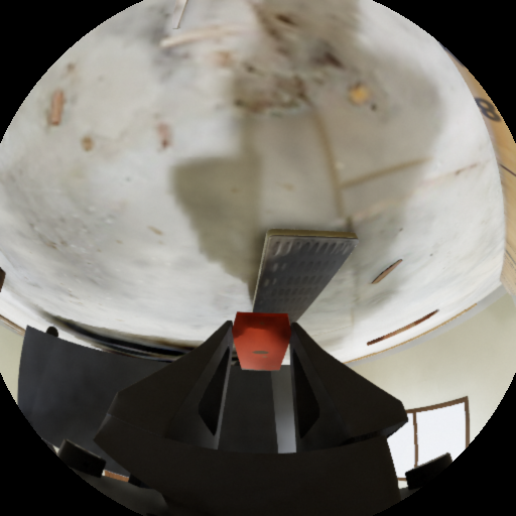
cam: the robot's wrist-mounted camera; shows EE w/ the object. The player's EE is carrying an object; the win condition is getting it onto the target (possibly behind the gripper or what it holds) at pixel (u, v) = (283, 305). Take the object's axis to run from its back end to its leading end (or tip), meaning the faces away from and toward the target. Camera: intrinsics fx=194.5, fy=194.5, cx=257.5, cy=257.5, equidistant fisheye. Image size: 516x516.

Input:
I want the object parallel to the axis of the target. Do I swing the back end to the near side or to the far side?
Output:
far side
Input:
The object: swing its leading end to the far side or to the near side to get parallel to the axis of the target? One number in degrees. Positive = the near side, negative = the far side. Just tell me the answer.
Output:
13
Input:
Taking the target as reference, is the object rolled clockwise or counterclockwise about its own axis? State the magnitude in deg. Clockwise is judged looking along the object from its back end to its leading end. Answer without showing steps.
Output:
counterclockwise, 6°
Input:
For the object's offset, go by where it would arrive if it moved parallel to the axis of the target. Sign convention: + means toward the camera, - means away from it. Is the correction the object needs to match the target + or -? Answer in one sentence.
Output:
The correction is -.
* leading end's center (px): (261, 350)
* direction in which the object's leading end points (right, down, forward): [0.05, -0.67, 0.74]
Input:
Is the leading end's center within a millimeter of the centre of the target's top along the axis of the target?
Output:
no
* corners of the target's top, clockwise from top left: (267, 235), (361, 238), (289, 330), (247, 332)
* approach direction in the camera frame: [-0.07, -0.81, 0.59]
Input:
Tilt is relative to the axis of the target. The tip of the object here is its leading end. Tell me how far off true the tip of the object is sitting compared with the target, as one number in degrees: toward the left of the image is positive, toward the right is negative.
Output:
-6°
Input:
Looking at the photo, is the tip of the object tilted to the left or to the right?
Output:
To the right.
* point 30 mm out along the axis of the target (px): (288, 340)
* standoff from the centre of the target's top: 37.2 mm
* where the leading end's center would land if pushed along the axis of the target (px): (257, 303)
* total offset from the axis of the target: 24.1 mm
